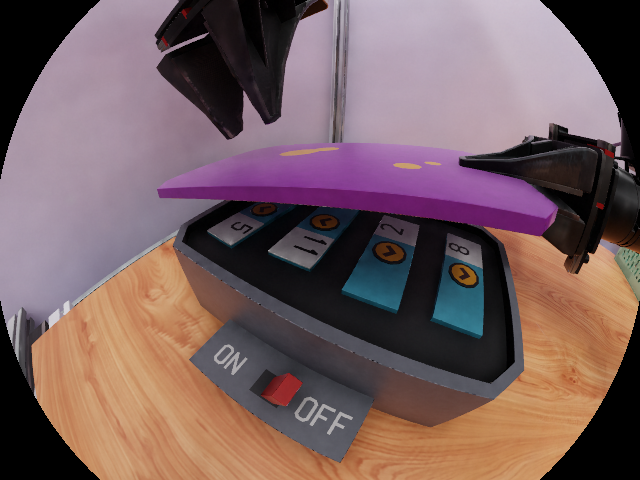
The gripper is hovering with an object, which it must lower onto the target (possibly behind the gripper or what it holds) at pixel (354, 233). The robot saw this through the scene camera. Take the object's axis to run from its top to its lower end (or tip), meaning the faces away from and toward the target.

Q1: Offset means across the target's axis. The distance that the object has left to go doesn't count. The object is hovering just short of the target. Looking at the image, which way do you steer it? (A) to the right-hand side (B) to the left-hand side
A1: A
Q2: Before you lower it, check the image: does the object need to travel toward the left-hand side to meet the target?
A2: No
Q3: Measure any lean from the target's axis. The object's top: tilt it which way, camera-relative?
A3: Toward the camera.
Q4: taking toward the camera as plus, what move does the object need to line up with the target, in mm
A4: +21.3 mm
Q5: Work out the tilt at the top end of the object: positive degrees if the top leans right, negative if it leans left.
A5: -6.7°
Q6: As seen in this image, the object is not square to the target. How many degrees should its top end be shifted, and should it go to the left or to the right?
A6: 6.7 degrees, to the right
